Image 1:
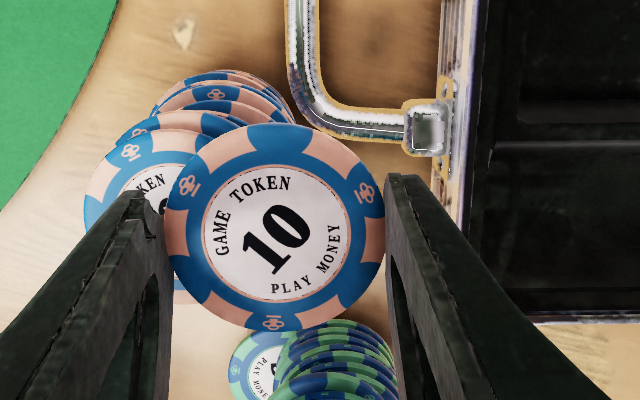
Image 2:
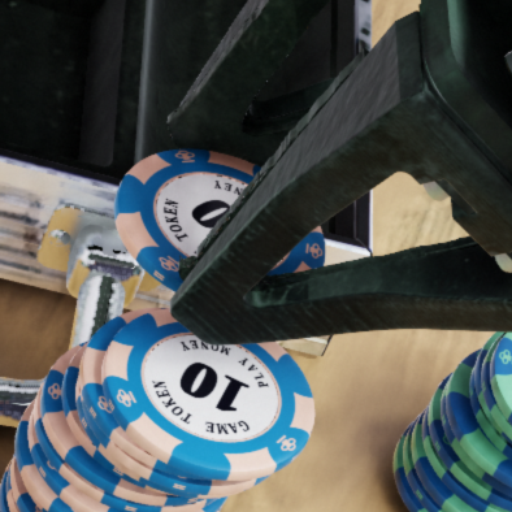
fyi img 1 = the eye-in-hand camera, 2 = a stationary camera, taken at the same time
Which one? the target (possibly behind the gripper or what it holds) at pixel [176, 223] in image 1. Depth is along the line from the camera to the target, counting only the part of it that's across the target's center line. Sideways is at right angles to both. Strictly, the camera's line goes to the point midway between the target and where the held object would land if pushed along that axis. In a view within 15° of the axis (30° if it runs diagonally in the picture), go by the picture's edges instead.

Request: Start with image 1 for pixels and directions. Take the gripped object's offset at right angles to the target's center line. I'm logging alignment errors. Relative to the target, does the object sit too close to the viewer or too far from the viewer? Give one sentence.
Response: It sits too close to the viewer.
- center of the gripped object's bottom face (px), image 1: (277, 229)
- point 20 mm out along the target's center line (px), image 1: (147, 265)
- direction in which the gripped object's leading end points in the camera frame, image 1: [-0.04, -0.32, 0.95]
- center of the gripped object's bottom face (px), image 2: (217, 235)
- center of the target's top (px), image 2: (212, 386)
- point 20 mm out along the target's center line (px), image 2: (246, 312)
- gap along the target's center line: 15.3 mm
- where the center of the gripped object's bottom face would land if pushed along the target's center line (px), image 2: (192, 292)
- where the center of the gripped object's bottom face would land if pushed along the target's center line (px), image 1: (282, 202)
